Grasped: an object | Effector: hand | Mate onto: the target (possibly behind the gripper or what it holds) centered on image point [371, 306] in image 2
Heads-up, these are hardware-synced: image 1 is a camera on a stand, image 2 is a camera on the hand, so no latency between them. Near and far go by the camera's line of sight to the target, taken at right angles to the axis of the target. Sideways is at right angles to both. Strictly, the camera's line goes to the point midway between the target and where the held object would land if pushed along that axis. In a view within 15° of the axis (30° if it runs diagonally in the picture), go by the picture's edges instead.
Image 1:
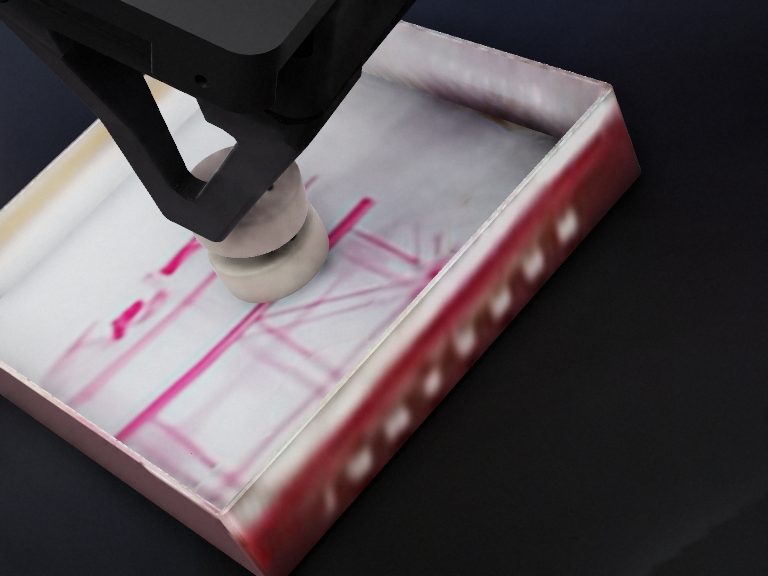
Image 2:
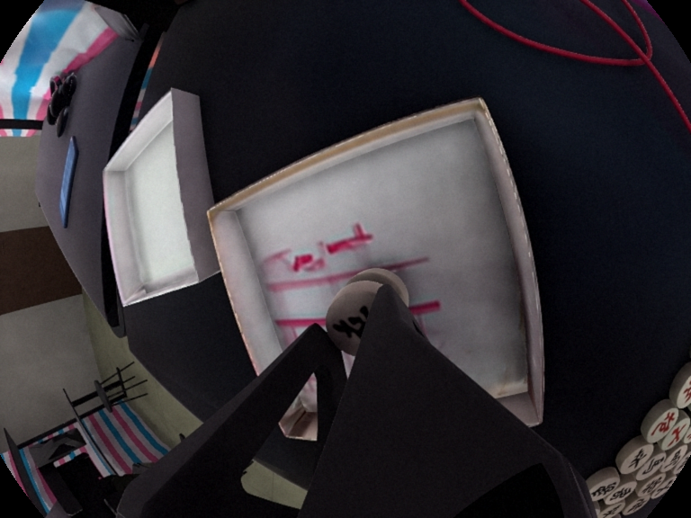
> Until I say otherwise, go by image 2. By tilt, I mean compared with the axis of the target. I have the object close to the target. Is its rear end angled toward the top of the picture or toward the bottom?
Bottom
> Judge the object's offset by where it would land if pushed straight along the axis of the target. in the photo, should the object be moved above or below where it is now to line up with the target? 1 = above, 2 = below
1
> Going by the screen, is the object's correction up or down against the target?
The correction is up on the screen.
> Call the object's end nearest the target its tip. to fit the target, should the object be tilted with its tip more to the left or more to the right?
right
